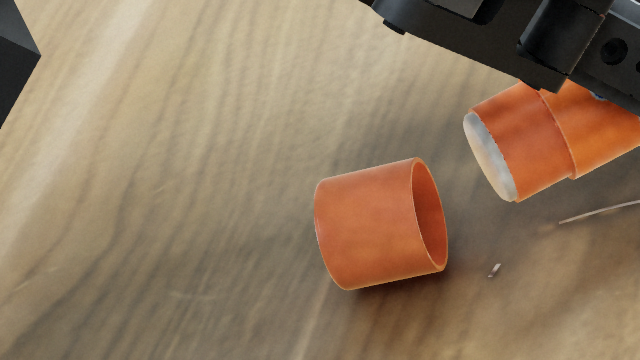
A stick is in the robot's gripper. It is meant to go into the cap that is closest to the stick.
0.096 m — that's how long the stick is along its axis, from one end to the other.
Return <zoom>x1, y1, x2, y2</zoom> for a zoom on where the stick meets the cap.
<zoom>280, 0, 640, 360</zoom>
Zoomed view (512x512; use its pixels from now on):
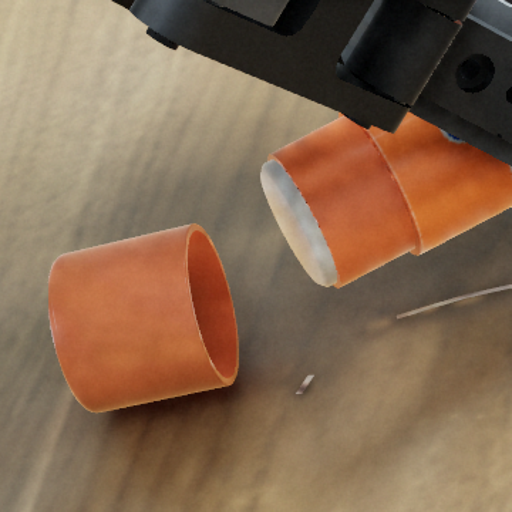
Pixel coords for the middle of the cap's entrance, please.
(212, 304)
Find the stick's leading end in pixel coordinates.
(290, 228)
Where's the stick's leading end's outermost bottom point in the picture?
(322, 289)
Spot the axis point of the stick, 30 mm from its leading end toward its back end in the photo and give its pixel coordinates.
(450, 144)
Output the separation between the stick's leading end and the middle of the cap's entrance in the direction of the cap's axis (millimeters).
15 mm
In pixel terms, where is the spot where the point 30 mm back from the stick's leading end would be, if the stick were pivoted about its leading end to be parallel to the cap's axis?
(467, 188)
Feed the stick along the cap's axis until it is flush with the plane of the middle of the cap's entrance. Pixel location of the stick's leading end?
(202, 248)
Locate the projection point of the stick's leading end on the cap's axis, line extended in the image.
(301, 284)
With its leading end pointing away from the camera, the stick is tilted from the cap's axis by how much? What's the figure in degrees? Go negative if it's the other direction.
-21
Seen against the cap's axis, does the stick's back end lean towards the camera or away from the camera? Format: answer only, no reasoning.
away
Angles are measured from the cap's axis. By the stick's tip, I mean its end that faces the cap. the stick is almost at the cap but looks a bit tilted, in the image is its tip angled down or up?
its tip is angled down.
